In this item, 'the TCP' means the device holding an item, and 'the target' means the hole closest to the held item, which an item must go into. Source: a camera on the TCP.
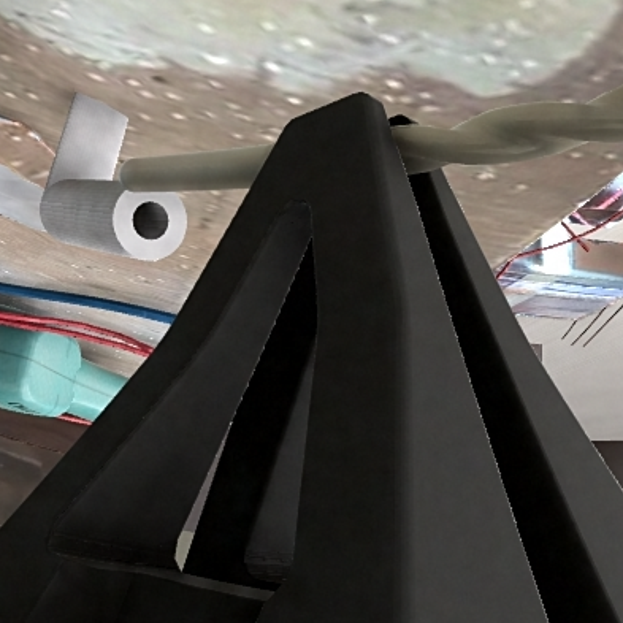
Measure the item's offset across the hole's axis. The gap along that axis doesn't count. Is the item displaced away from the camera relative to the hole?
No
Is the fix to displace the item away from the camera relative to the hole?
Yes
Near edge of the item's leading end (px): [118, 174]
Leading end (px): [133, 175]
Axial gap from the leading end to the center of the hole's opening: 4.6 mm
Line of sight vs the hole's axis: 25 degrees
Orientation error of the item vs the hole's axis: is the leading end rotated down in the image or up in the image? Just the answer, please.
Down
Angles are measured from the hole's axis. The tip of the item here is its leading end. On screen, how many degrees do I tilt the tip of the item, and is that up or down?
2°, up
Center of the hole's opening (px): [150, 220]
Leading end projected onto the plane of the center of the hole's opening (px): [123, 175]
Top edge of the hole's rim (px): [150, 201]
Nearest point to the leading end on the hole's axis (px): [161, 221]
